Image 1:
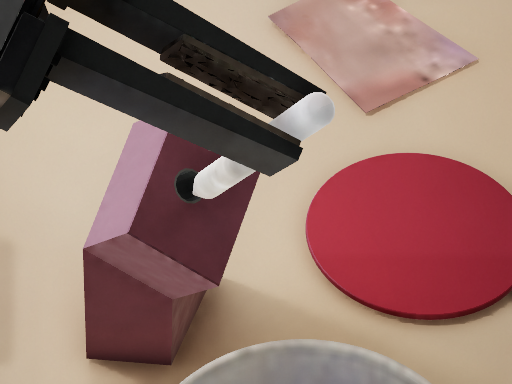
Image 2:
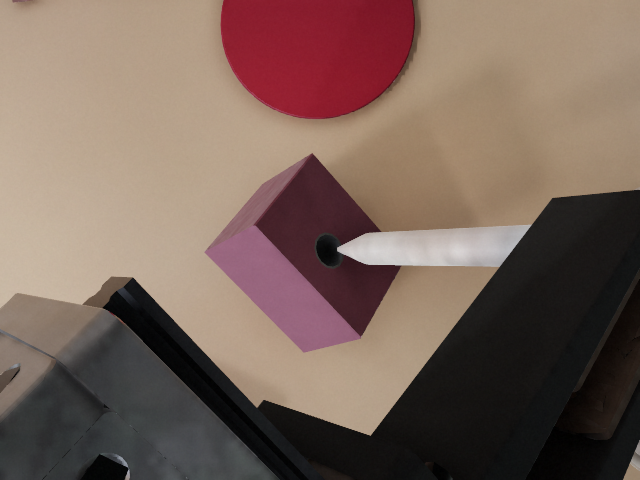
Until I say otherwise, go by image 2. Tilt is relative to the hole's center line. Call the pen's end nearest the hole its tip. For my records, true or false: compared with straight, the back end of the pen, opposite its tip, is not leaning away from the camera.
True
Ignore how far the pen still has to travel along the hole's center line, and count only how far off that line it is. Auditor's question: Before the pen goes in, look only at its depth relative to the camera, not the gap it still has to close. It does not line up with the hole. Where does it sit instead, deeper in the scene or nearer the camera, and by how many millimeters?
Deeper in the scene, 3.0 mm
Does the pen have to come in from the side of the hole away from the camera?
Yes
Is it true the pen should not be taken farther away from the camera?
Yes
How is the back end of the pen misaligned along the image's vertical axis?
Tilted down
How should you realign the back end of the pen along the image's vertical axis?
Tilt it up
